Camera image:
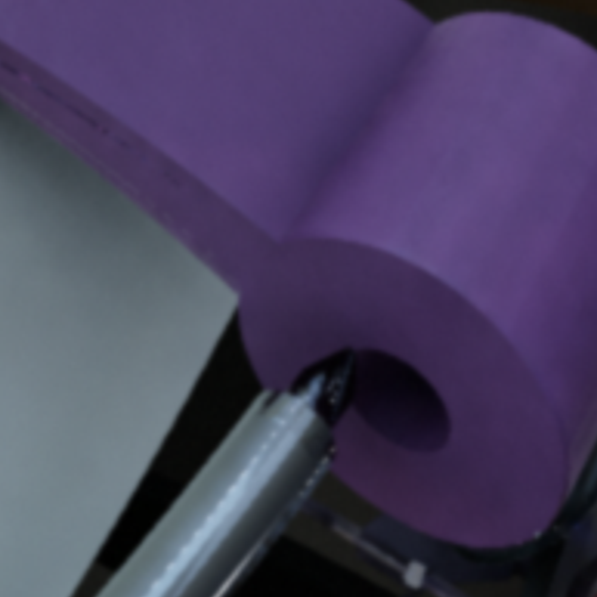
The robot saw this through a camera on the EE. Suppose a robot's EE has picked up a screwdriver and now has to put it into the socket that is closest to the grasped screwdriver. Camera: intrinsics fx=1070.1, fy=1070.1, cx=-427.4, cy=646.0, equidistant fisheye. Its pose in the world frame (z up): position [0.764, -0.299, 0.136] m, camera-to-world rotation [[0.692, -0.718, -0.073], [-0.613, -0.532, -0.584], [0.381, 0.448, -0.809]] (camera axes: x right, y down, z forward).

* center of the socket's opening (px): (395, 401)
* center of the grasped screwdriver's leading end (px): (351, 350)
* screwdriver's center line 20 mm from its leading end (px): (249, 490)
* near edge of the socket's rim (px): (418, 371)
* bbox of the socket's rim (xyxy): [341, 349, 450, 452]
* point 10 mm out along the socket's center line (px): (349, 469)
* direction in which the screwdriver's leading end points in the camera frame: [0.69, -0.72, -0.07]
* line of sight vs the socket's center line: 55°
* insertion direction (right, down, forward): [0.69, -0.72, -0.07]
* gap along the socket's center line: 0.07 cm
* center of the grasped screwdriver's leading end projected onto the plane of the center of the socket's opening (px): (354, 345)
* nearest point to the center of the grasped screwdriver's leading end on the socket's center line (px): (392, 406)
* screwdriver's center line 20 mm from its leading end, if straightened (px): (249, 489)

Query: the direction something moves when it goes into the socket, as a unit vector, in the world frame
[1.00, 0.00, 0.00]

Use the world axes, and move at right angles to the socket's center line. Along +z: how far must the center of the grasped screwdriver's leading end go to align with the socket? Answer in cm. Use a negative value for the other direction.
+0.40

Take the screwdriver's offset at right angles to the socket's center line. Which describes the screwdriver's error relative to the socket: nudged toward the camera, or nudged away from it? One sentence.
It's nudged toward the camera.

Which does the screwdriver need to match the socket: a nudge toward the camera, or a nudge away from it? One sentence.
It needs a nudge away from the camera.

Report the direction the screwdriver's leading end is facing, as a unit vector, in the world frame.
[1.00, 0.00, 0.00]

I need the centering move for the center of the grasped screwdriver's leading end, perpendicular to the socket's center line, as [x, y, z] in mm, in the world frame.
[0.0, -6.0, 4.0]
